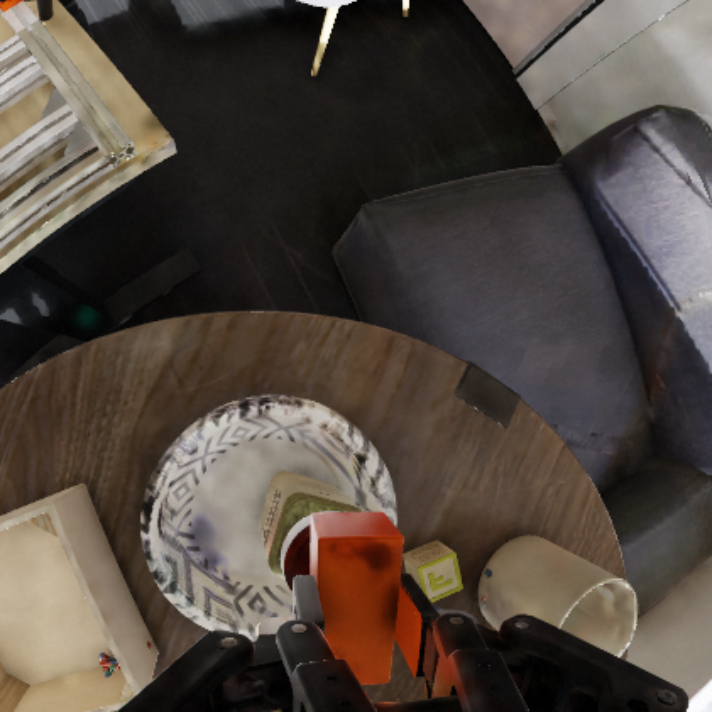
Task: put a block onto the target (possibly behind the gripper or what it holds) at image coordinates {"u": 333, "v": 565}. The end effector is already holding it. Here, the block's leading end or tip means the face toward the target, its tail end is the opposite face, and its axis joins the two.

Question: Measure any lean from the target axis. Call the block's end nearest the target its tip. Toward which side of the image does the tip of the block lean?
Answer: Right
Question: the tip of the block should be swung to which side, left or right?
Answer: left
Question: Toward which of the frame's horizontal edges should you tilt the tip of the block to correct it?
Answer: Toward the bottom edge
